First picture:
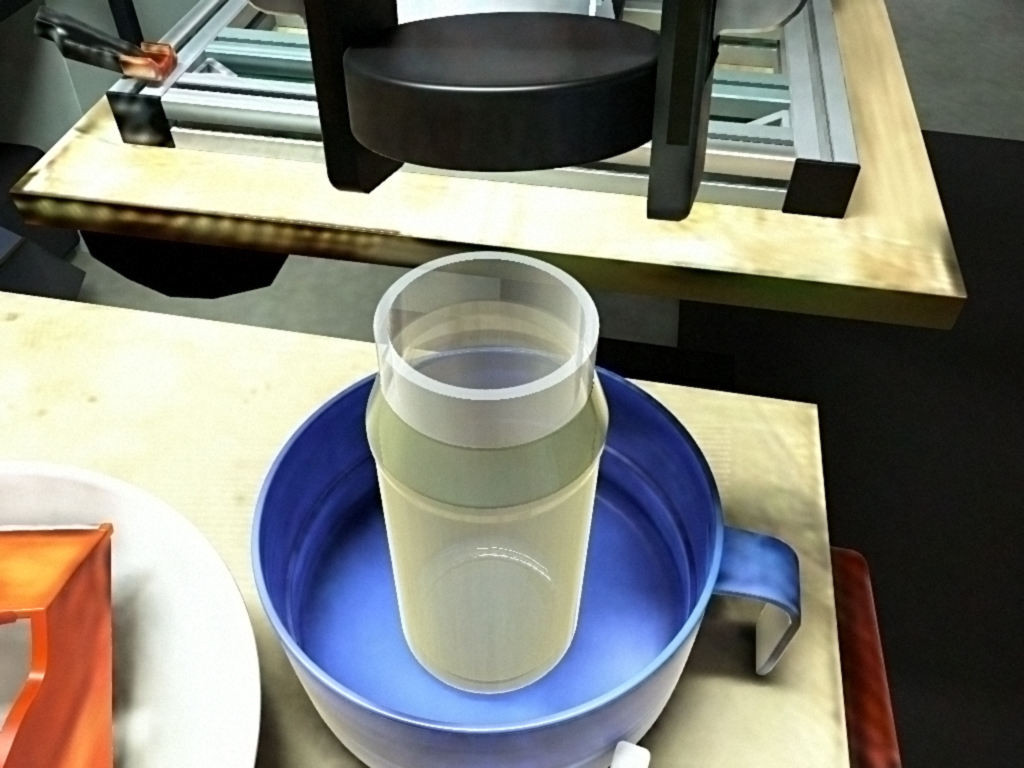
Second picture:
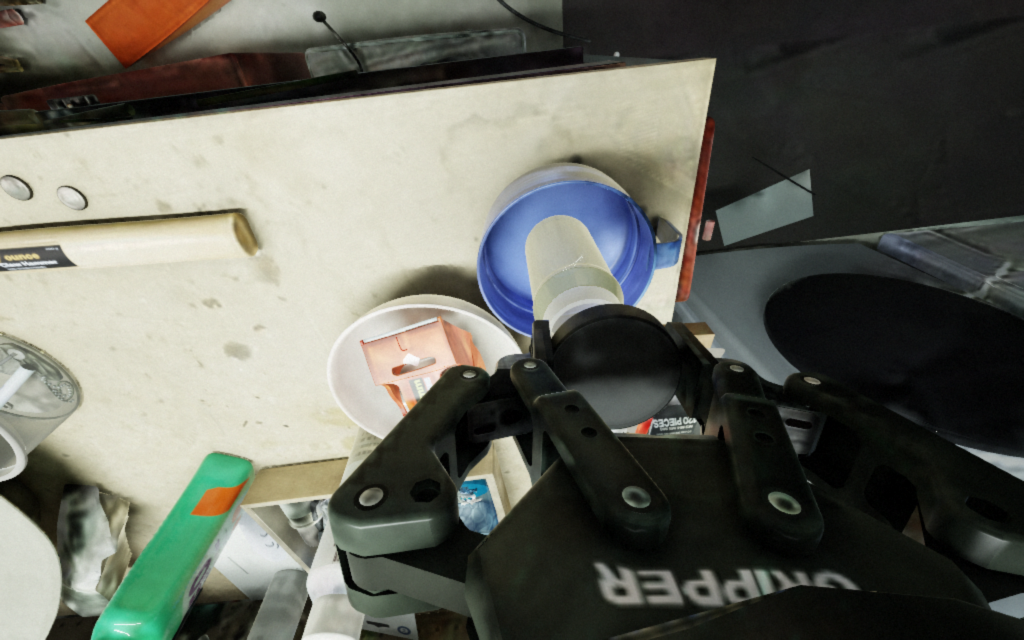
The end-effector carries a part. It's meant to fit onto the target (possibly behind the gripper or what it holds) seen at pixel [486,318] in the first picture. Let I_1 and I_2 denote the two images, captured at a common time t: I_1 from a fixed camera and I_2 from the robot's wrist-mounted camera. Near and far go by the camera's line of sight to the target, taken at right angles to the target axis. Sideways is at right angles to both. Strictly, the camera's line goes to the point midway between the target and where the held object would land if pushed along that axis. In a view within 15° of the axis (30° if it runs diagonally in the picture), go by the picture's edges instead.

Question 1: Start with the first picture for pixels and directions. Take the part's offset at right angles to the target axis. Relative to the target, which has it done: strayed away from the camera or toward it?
away
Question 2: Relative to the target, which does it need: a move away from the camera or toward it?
toward
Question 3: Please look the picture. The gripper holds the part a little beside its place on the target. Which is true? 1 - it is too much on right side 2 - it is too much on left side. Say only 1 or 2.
1
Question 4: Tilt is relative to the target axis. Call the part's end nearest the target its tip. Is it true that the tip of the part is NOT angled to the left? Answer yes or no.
yes
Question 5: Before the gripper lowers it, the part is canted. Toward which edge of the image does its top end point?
Left
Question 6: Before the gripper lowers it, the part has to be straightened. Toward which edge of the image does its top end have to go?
Right
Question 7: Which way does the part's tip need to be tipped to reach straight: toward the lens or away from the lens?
Away from the lens, by 11.2°.
